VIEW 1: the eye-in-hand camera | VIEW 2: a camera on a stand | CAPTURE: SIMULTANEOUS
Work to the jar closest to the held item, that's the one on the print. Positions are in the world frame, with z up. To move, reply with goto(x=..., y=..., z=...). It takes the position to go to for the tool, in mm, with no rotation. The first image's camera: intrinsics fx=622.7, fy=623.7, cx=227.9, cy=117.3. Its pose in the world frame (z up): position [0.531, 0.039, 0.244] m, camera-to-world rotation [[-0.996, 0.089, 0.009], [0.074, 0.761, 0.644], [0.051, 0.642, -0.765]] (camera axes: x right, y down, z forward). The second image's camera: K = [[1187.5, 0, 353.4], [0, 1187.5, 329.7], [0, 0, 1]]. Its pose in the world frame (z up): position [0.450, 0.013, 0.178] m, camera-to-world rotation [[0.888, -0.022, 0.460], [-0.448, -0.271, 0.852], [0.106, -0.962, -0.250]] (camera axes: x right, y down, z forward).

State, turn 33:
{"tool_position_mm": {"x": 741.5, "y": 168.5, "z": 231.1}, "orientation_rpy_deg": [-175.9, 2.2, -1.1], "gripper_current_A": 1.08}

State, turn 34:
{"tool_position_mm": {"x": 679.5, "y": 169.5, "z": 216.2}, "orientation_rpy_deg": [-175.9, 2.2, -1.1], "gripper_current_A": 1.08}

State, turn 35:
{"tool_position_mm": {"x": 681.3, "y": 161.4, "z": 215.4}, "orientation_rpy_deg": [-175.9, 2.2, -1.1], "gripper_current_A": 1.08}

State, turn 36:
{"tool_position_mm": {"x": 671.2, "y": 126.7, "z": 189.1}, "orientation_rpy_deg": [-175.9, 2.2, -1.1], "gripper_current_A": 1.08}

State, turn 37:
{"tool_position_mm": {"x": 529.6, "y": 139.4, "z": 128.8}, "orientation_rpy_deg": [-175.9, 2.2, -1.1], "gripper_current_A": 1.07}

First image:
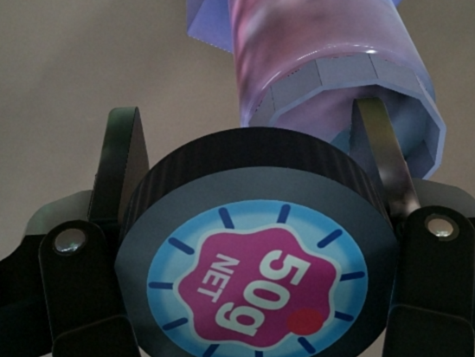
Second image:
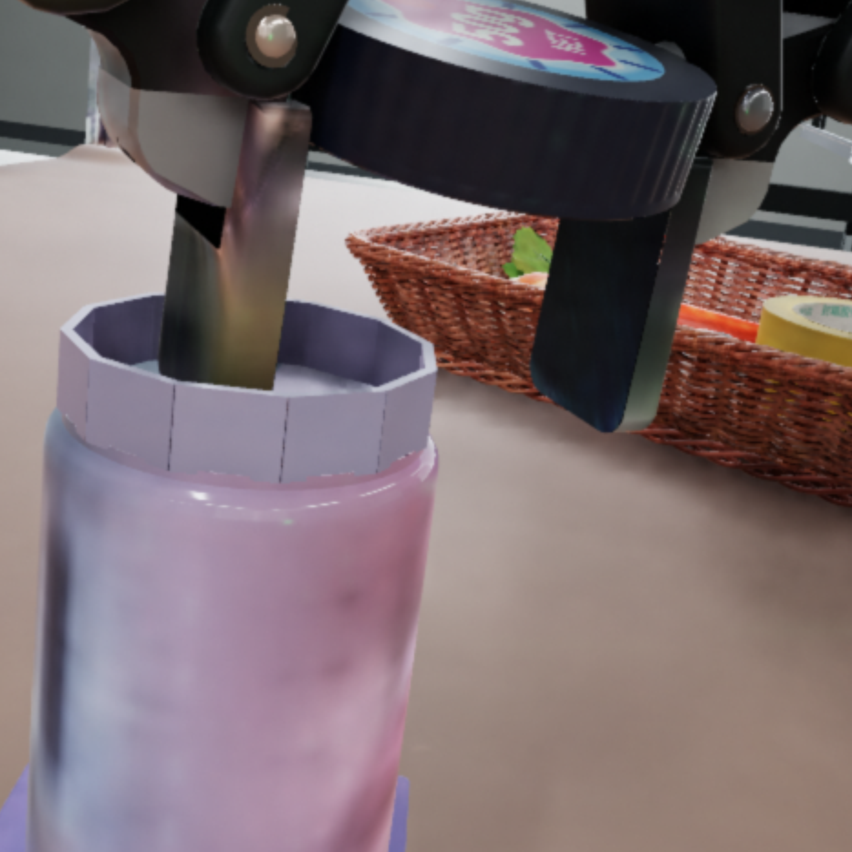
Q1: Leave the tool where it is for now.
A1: goto(x=529.6, y=139.4, z=128.8)
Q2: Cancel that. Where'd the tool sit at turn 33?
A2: {"x": 741.5, "y": 168.5, "z": 231.1}
